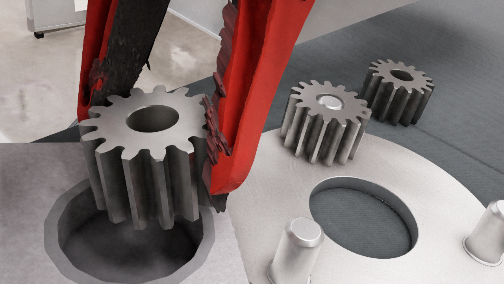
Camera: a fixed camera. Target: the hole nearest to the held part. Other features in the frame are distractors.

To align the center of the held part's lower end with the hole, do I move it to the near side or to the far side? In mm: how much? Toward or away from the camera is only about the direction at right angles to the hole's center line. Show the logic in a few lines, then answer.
Lower end at (161, 184), hole at (133, 224)
Gap along the axis ≈ 7.3 mm
Pushed straight in, it lands at (159, 200)
Its miss has a component of 24.6 px to the far side
Scale that way ≈ 2.24 px/mm
Offset = 24.6 / 2.24 = 11.0 mm
Final answer: Near side, 11.0 mm
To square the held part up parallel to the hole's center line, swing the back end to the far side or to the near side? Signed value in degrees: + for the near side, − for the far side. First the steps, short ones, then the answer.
Lower end at (161, 184)
20 mm back along its center line: (154, 133)
If it were straight, that would be at (165, 136)
The difference has a component of 2.1 px to the far side
At about 1.98 px/mm, that's 2.1 / 1.98 = 1.1 mm
Its back end leans asin(1.1 / 20) = 3° that way, so its lower end points to the near side
Final answer: 3
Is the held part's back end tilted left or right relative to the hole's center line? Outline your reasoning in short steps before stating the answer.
Lower end at (161, 184)
20 mm back along its center line: (154, 133)
If it were straight, that would be at (165, 136)
The difference has a component of 11.5 px left
At about 3.37 px/mm, that's 11.5 / 3.37 = 3.4 mm
Its back end leans asin(3.4 / 20) = 10° that way, so its lower end points right
Final answer: Left
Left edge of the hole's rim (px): (58, 221)
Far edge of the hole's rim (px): (138, 176)
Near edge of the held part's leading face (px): (158, 231)
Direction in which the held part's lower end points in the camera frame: [-0.01, 0.82, 0.57]
